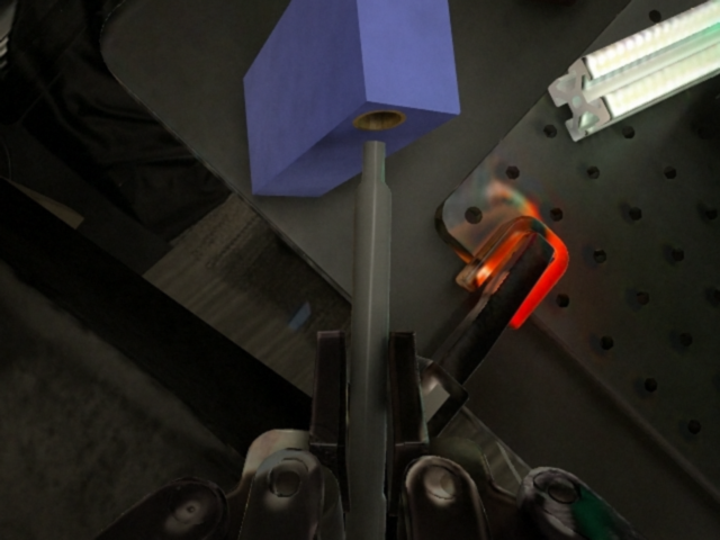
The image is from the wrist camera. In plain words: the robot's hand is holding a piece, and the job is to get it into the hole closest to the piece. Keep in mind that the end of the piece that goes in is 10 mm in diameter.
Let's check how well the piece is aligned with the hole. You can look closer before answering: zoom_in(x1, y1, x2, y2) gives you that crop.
zoom_in(240, 40, 460, 260)
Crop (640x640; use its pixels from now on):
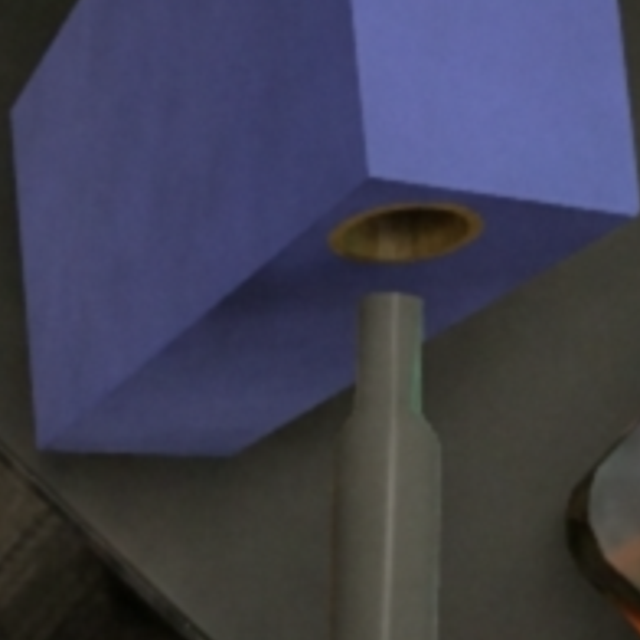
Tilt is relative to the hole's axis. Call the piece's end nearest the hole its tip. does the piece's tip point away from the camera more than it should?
no
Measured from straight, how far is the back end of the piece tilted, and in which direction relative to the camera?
4°, away from the camera
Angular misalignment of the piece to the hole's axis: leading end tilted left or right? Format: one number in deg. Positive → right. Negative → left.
7
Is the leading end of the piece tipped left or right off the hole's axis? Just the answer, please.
right
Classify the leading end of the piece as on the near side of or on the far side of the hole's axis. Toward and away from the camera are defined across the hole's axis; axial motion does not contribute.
far side
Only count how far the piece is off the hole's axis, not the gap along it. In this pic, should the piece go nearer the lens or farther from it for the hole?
Nearer
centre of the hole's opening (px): (405, 234)
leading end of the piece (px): (390, 301)
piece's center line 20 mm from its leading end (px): (384, 519)
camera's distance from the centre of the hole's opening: 13.3 cm
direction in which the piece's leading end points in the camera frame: [0.02, -1.00, -0.01]
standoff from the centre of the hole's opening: 4.6 mm
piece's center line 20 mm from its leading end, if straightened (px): (411, 515)
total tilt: 8°
